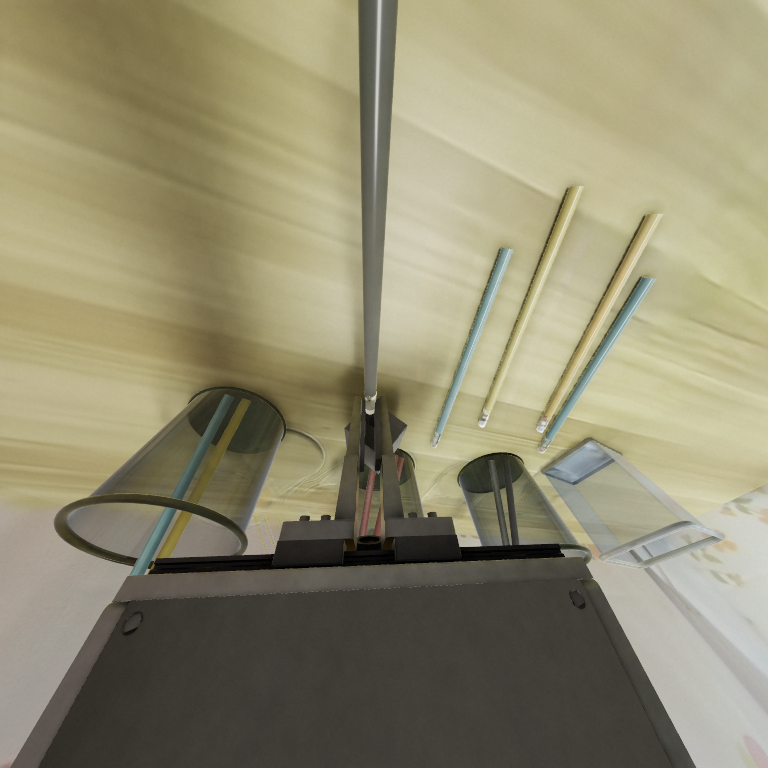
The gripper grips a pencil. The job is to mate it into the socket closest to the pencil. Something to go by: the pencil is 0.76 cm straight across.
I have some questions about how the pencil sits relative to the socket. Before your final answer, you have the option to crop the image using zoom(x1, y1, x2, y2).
zoom(330, 360, 430, 460)
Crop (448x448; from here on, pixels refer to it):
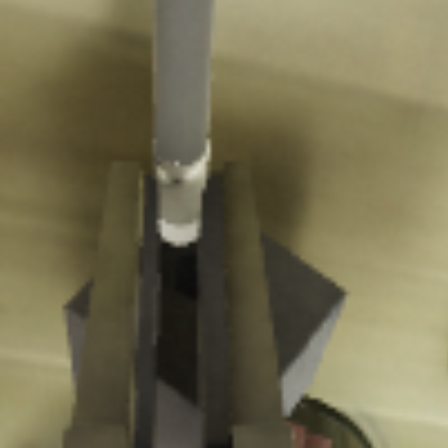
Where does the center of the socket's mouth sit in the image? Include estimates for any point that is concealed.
(196, 275)
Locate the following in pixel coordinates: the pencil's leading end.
(179, 227)
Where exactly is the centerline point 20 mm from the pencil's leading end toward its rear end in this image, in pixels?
(181, 155)
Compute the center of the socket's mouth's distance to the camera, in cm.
17.2 cm
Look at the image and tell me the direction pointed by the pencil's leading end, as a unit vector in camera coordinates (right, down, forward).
[-0.06, 0.59, 0.80]
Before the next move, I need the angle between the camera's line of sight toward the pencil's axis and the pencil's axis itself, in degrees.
29.6°
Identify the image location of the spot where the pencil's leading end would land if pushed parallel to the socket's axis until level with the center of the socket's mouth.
(175, 279)
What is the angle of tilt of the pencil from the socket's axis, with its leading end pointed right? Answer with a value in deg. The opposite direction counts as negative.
1.8
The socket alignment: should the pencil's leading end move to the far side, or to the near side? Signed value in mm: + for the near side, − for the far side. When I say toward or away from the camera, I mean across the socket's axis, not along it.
-1.2
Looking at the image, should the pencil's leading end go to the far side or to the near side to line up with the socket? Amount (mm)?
far side, 1.2 mm
